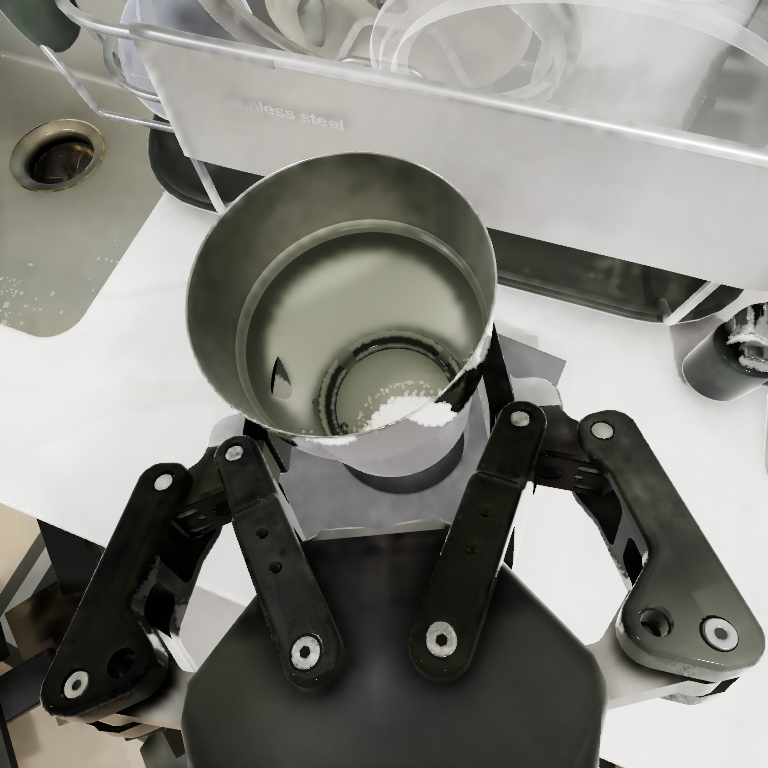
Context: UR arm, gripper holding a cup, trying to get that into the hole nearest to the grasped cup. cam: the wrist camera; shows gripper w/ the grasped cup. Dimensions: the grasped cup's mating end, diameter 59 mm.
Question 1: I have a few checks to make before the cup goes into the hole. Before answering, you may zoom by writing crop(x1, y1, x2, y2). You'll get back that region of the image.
crop(180, 170, 590, 580)
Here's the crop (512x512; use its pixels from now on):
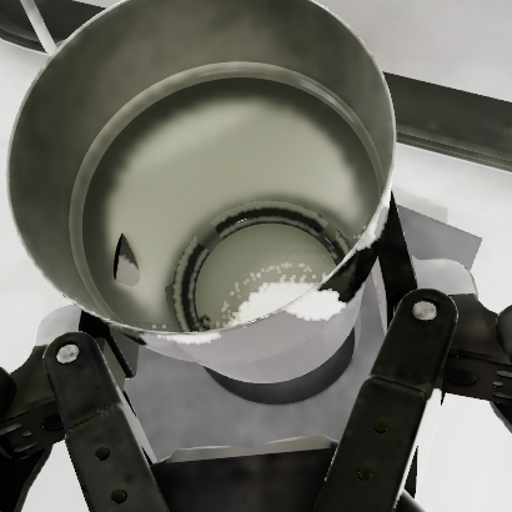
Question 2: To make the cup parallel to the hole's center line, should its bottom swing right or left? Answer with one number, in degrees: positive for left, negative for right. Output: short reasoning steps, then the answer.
Bottom at (267, 292)
50 mm back along its center line: (239, 235)
If it were straight, that would be at (266, 221)
The difference has a component of 26.6 px left
At about 4.18 px/mm, that's 26.6 / 4.18 = 6.4 mm
Its tail end leans asin(6.4 / 50) = 7° that way, so its bottom points right
So: 7
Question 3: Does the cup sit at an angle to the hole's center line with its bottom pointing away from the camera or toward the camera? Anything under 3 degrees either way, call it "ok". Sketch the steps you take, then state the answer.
Bottom at (267, 292)
50 mm back along its center line: (239, 235)
If it were straight, that would be at (266, 221)
The difference has a component of 13.6 px toward the camera
At about 3.79 px/mm, that's 13.6 / 3.79 = 3.6 mm
Its tail end leans asin(3.6 / 50) = 4° that way, so its bottom points away from the camera
So: Away
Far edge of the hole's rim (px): (274, 241)
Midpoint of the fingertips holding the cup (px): (247, 214)
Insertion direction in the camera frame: [0.02, 0.38, 0.93]
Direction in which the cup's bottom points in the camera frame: [0.15, 0.30, 0.94]
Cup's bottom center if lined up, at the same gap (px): (275, 290)
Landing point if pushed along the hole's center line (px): (268, 321)
